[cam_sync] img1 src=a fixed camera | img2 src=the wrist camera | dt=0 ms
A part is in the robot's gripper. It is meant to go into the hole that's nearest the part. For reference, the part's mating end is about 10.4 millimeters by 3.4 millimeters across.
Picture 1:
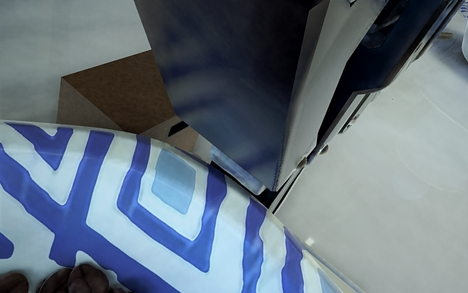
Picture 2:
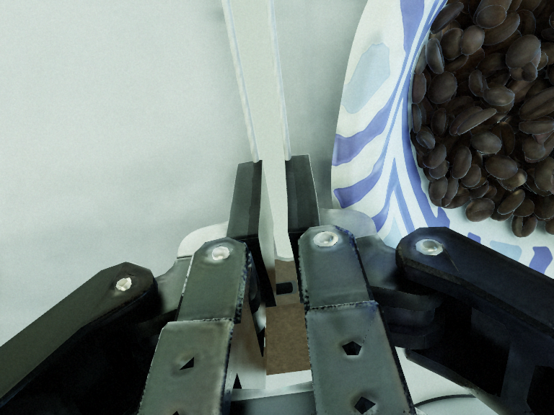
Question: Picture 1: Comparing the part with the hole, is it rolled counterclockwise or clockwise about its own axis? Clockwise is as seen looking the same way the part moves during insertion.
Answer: Clockwise

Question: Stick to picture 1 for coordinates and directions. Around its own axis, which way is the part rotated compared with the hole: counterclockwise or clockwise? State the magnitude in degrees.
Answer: Clockwise, 11°

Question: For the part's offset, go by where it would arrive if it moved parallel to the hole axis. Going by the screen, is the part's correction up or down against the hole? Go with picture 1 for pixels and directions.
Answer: The correction is up on the screen.

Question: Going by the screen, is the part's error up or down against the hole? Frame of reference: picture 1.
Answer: The error is down on the screen.

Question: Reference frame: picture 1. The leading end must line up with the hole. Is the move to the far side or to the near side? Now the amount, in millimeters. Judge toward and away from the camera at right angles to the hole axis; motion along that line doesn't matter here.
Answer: Far side, 1.1 mm

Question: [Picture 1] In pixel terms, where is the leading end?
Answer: [182, 155]

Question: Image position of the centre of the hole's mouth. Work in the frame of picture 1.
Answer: [180, 126]

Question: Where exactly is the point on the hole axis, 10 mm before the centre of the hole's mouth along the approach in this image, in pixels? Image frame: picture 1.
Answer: [201, 143]

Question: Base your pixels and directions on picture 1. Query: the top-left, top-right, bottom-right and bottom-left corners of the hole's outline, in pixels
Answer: [170, 126], [193, 115], [189, 125], [167, 137]

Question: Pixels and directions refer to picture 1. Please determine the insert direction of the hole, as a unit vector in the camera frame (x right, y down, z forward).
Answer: [-0.76, -0.60, 0.26]

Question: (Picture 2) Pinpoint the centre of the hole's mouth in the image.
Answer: [274, 289]

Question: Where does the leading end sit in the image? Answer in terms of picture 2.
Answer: [288, 259]

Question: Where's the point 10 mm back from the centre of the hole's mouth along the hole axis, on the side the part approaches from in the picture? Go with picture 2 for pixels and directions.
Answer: [269, 265]

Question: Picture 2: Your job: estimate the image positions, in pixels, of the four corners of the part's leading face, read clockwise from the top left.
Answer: [274, 256], [304, 256], [303, 262], [272, 262]

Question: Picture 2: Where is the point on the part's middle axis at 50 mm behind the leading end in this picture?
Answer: [265, 112]

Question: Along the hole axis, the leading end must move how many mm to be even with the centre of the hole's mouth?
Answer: 7.7 mm

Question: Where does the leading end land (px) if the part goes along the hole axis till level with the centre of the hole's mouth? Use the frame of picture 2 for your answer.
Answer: [291, 277]

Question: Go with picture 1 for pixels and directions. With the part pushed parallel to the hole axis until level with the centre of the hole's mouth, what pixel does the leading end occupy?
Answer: [166, 141]
